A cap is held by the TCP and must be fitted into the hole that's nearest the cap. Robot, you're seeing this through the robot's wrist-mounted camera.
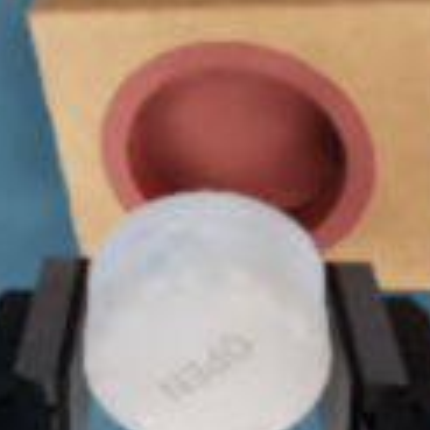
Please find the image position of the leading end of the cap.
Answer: (205, 286)
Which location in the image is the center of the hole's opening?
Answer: (234, 162)
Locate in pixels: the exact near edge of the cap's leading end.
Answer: (231, 192)
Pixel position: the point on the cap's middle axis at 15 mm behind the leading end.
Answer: (206, 358)
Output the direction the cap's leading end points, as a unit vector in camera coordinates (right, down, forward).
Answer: [0.06, -0.60, 0.80]
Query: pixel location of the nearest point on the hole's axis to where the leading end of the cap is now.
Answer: (202, 272)
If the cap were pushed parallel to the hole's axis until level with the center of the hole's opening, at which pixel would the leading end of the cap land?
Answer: (237, 176)
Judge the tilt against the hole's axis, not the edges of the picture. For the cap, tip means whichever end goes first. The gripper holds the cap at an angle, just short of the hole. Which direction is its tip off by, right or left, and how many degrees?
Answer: Left, 10.5 degrees
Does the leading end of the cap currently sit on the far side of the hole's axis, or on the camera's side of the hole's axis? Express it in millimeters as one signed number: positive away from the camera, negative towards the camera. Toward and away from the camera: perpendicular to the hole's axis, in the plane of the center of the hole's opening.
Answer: 2.5
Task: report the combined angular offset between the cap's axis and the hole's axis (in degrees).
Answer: 11.1°
